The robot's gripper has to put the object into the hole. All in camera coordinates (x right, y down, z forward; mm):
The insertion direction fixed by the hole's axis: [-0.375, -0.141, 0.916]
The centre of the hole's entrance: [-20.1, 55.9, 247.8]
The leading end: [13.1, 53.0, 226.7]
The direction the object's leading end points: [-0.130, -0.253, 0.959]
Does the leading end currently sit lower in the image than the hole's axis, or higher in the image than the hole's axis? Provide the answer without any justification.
higher
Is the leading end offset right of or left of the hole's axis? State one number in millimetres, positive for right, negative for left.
23.1
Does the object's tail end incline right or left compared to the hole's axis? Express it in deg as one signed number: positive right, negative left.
-14
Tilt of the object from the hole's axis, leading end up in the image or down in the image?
up
